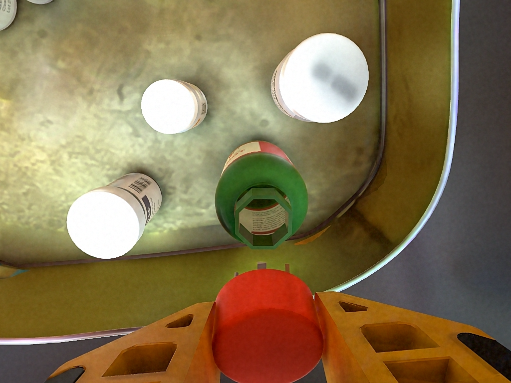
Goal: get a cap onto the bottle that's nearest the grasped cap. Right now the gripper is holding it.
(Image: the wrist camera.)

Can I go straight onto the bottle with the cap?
No. Tilt the cap's rear end 11.9° to the near side, pivoting on its leading end. Move the cap 2.2 mm right and 12.3 mm to the near side. Then guide it straight on.
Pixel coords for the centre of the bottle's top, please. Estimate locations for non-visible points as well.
[263, 223]
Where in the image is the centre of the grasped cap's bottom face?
[264, 307]
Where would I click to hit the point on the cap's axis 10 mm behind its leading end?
[266, 336]
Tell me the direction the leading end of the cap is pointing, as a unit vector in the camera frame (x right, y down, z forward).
[-0.04, -0.44, 0.90]
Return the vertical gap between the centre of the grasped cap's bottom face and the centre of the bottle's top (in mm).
33.8 mm
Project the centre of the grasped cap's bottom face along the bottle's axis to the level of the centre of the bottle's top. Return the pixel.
[260, 255]
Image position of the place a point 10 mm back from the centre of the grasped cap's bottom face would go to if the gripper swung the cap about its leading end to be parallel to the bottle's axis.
[266, 330]
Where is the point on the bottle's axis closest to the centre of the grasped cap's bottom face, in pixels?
[268, 265]
